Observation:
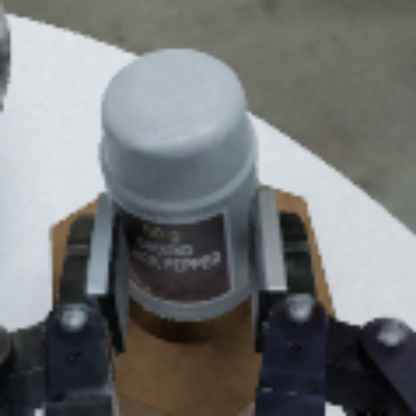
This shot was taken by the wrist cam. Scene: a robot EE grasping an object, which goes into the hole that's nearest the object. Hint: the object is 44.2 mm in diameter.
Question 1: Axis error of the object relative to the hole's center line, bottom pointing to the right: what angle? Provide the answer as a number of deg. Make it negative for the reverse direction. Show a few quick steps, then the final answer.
Bottom at (191, 254)
50 mm back along its center line: (178, 148)
If it were straight, that would be at (191, 149)
The difference has a component of 13.1 px to the left
At about 4.26 px/mm, that's 13.1 / 4.26 = 3.1 mm
Its tail end leans asin(3.1 / 50) = 4° that way, so its bottom points to the right
Answer: 4
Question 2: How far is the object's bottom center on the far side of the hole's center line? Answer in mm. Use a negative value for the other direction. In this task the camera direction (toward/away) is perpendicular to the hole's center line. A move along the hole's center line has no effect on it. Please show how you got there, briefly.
Bottom at (191, 254), hole at (189, 277)
Gap along the axis ≈ 14.7 mm
Pushed straight in, it lands at (191, 276)
Its miss has a component of 0.7 px further from the camera
Scale that way ≈ 2.82 px/mm
Offset = 0.7 / 2.82 = 0.2 mm
Answer: 0.2
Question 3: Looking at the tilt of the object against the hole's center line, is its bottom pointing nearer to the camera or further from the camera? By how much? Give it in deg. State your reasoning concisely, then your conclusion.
Bottom at (191, 254)
50 mm back along its center line: (178, 148)
If it were straight, that would be at (191, 149)
The difference has a component of 2.0 px further from the camera
At about 3.34 px/mm, that's 2.0 / 3.34 = 0.6 mm
Its tail end leans asin(0.6 / 50) = 1° that way, so its bottom points nearer to the camera
Answer: Nearer, 1 degree
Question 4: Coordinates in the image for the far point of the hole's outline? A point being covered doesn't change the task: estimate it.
(189, 216)
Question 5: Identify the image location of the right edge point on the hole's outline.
(260, 277)
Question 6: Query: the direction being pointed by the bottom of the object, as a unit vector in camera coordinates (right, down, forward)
[0.04, 0.54, 0.84]
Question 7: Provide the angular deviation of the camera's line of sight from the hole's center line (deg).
27 degrees
